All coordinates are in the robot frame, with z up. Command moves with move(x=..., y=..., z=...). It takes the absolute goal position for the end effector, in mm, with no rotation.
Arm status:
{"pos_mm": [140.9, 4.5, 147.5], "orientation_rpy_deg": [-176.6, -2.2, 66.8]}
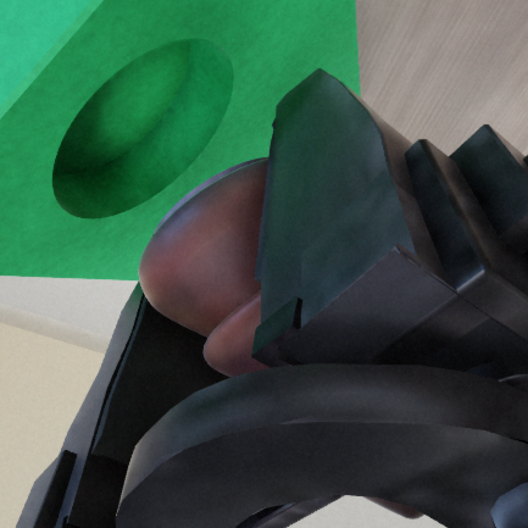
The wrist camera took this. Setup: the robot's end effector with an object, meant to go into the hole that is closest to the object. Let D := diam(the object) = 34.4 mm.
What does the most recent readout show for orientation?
[-176.6, -2.2, 66.8]

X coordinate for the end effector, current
140.9 mm
